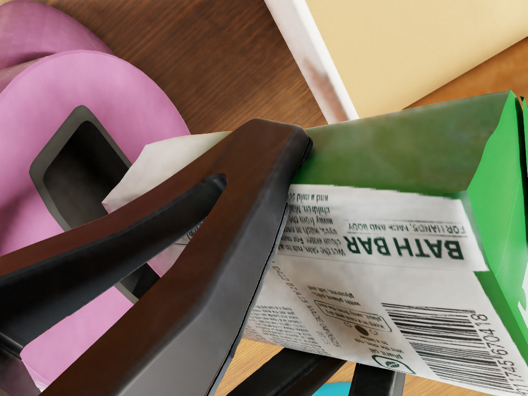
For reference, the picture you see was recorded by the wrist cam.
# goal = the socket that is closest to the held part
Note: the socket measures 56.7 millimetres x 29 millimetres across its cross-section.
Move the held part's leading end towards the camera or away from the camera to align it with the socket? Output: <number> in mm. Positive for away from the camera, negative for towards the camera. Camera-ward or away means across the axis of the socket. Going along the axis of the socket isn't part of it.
3.1
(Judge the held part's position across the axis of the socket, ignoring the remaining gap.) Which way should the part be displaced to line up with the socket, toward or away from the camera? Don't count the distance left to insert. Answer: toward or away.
away
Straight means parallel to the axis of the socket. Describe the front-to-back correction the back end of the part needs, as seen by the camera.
Leaning away from the camera
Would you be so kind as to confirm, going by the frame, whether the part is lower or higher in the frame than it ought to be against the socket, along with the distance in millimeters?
Lower, 7.6 mm
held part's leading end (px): (187, 244)
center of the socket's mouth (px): (121, 220)
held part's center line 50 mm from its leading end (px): (348, 254)
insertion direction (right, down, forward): [-0.87, 0.07, 0.49]
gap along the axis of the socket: 25.0 mm
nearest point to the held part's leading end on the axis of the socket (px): (192, 215)
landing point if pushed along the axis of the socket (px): (115, 247)
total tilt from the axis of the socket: 15 degrees
